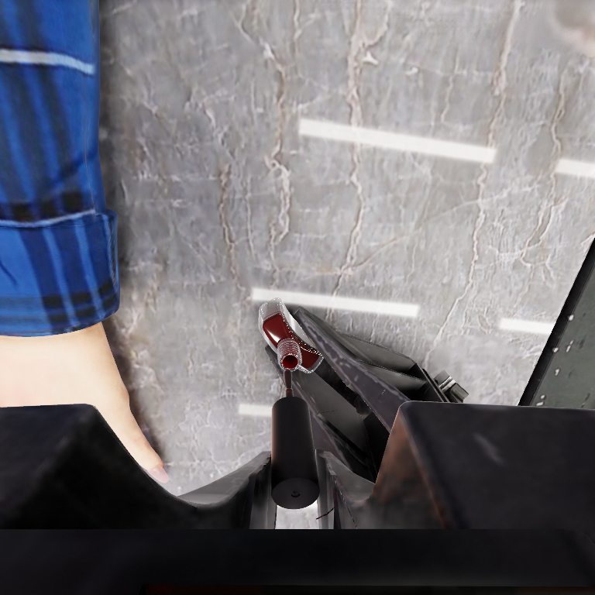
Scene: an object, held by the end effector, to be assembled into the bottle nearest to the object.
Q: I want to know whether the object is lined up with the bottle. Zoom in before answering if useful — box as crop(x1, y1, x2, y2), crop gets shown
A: crop(230, 330, 330, 430)
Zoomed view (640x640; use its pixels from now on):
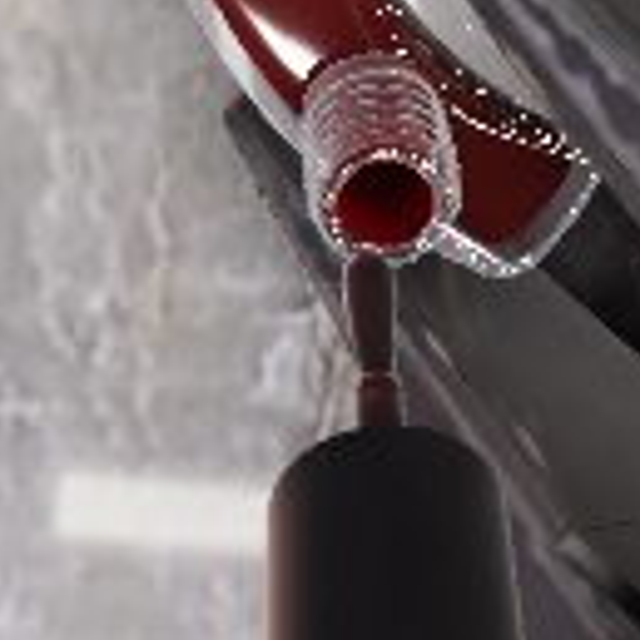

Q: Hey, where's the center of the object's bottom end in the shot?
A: (368, 268)

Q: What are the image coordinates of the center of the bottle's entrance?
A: (385, 205)

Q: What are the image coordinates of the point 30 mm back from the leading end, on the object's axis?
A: (387, 576)

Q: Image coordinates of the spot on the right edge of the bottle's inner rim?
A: (433, 201)

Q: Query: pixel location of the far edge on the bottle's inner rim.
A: (388, 247)

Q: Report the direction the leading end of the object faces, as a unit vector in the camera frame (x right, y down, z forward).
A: [-0.06, -0.43, 0.90]

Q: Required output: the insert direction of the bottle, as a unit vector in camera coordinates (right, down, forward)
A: [-0.06, -0.34, 0.94]

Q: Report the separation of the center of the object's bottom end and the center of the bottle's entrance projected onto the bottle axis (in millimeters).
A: 8.8 mm

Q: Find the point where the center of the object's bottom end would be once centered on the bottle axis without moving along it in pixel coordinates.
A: (390, 267)

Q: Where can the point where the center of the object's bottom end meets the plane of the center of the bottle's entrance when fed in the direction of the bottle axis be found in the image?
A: (364, 206)

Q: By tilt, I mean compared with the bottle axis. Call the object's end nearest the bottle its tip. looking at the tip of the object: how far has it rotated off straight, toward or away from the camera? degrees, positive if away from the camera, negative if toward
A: -5.3°

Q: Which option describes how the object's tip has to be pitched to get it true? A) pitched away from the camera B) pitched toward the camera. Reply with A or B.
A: A
